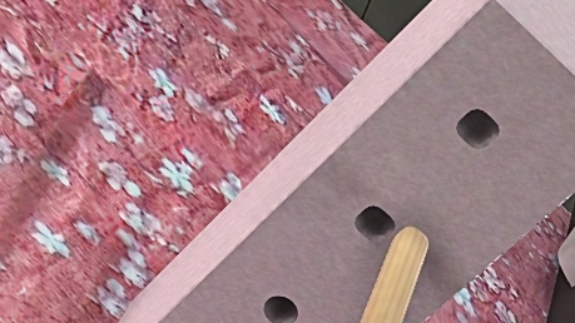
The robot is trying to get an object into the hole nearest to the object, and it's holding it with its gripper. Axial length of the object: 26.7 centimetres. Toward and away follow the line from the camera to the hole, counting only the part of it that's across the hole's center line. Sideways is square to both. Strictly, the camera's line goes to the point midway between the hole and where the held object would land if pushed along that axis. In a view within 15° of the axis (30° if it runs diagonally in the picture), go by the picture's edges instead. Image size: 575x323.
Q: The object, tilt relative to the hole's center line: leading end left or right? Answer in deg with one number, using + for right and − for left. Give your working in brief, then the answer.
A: Leading end at (412, 237)
30 mm back along its center line: (385, 310)
If it were straight, that would be at (384, 312)
The difference has a component of 0.9 px right
At about 5.19 px/mm, that's 0.9 / 5.19 = 0.2 mm
Its back end leans asin(0.2 / 30) = 0° that way
Answer: 0
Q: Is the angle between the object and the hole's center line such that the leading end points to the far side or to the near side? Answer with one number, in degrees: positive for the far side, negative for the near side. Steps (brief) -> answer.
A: If it were straight, the object would be seen about 31° from end-on
It's seen about 30° from end-on
Its back end leans 31 - 30 = 1° to the near side, so its leading end points to the far side
Answer: +1
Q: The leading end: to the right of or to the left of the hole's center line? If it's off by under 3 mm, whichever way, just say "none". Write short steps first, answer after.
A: Leading end at (412, 237), hole at (374, 224)
Gap along the axis ≈ 4.0 mm
Pushed straight in, it lands at (416, 228)
Its miss has a component of 40.0 px right
Scale that way ≈ 4.76 px/mm
Offset = 40.0 / 4.76 = 8.4 mm
Answer: right
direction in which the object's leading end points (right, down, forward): [0.16, -0.52, 0.84]
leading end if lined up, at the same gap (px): (370, 233)
